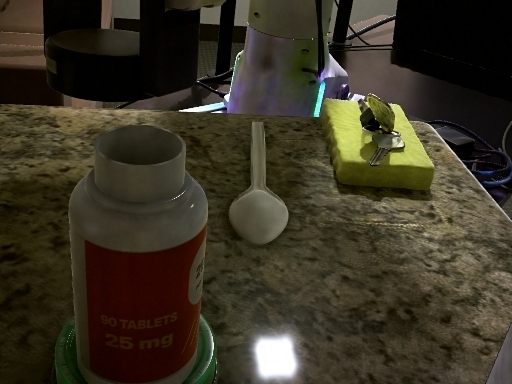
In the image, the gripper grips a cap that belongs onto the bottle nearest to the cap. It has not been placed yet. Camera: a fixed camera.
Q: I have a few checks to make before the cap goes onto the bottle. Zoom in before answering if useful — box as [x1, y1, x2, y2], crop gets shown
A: [0, 0, 290, 290]
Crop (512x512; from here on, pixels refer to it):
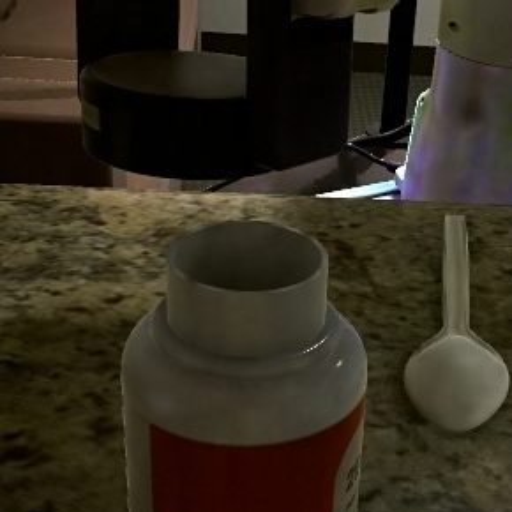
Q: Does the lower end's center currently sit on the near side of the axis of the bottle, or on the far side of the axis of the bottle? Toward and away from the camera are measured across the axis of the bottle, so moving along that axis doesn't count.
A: Far side
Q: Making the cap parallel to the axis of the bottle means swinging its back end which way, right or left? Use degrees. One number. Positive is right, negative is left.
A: -1
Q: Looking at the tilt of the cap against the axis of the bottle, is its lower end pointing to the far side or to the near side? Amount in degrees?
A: Near side, 5°
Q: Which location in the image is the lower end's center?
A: [192, 147]
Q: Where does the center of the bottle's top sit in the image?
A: [247, 255]
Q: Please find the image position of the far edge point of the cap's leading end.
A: [194, 119]
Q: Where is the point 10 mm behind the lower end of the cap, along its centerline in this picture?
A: [192, 96]
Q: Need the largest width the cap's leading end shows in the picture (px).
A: 214 px
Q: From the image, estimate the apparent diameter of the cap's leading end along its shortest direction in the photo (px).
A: 62 px
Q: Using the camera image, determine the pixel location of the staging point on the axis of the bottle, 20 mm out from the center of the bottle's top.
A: [249, 160]
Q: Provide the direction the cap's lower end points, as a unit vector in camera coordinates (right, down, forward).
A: [-0.10, 0.89, 0.44]
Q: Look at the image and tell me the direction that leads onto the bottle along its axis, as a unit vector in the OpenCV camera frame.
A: [-0.11, 0.85, 0.52]
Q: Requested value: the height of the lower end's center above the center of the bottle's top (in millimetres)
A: 19 mm
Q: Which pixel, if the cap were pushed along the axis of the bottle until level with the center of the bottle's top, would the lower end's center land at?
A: [193, 237]
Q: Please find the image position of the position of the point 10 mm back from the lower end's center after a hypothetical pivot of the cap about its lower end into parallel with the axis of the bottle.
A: [191, 97]
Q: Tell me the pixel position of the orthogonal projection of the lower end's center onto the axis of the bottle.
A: [249, 164]
